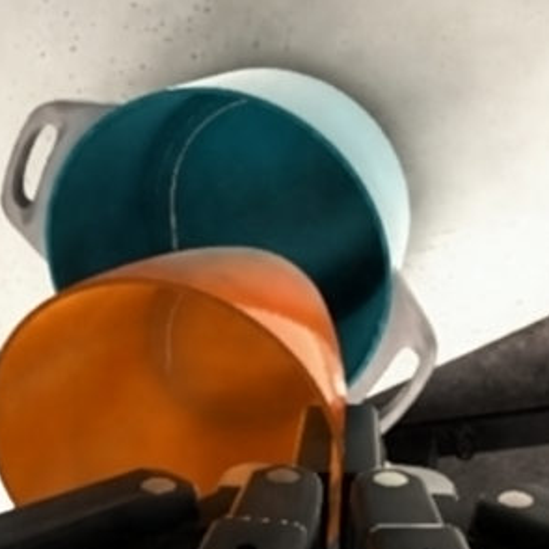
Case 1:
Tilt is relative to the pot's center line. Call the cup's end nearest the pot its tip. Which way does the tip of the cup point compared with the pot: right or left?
Left

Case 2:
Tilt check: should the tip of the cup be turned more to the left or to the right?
right

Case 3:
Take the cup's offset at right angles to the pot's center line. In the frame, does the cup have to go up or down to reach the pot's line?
It has to go up in the frame.

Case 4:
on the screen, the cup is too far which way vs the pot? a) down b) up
a

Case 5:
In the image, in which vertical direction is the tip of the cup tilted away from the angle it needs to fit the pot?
Down

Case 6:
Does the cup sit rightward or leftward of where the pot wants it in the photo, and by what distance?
Rightward, 17 mm
